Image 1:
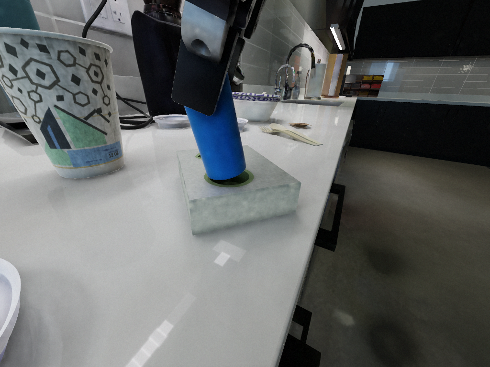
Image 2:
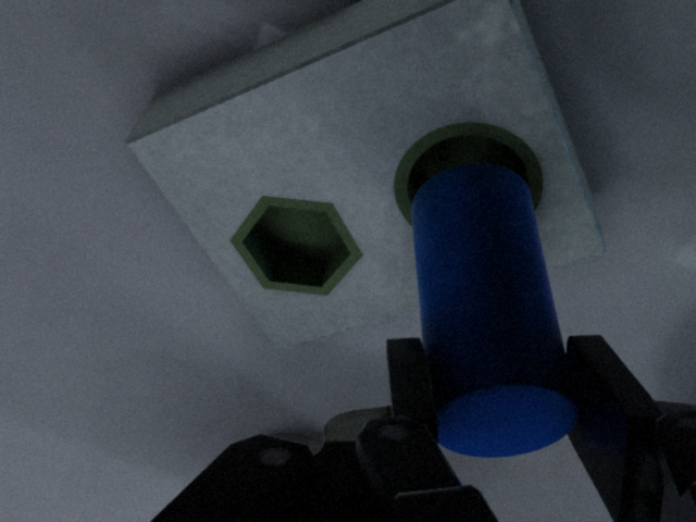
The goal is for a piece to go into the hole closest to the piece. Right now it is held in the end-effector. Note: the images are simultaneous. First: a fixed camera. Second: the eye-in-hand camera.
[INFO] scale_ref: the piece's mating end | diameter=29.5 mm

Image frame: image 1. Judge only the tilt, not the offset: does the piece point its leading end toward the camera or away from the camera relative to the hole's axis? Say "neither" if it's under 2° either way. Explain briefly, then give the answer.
If it were straight, the piece would be seen about 67° from end-on
It's seen about 63° from end-on
Its rear end leans 67 - 63 = 4° toward the camera, so its leading end points away from the camera
=> Away
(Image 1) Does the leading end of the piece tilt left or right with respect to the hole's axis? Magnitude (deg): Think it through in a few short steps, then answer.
Leading end at (226, 169)
30 mm back along its center line: (216, 129)
If it were straight, that would be at (226, 127)
The difference has a component of 9.9 px left
At about 1.54 px/mm, that's 9.9 / 1.54 = 6.4 mm
Its rear end leans asin(6.4 / 30) = 12° that way, so its leading end points right
=> Right, 12°
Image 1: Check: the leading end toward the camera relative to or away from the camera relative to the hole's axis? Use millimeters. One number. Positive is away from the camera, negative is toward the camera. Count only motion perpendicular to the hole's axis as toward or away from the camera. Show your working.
Image 1: leading end at (226, 169), hole at (229, 175)
Image 2: leading end at (470, 206), hole at (467, 188)
Let g be the gap along the axis, d the offset away from image 1's camera, and s the offset to the right in image 1
s ≈ -1.9 mm
In image 1 it looks 4.6 mm out along the axis: 0.91 g + 0.42 d = 4.6
In image 2 it looks 0.6 mm across the axis (right is positive): -1.0 d - 0.06 s = 0.6
Solving: g = 5.3 mm, d = -0.5 mm
=> -0.5
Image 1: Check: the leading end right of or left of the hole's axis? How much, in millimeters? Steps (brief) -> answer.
Leading end at (226, 169), hole at (229, 175)
Gap along the axis ≈ 5.3 mm
Pushed straight in, it lands at (226, 176)
Its miss has a component of 2.5 px left
Scale that way ≈ 1.34 px/mm
Offset = 2.5 / 1.34 = 1.9 mm
=> Left, 1.9 mm
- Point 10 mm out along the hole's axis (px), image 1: (229, 163)
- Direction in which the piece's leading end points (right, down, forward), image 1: [0.17, 0.83, 0.53]
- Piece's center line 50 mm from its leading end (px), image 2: (498, 379)
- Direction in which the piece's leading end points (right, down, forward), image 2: [-0.01, -0.76, 0.65]
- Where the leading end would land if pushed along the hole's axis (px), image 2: (470, 194)
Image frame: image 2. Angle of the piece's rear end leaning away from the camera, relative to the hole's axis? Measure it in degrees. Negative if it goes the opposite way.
12
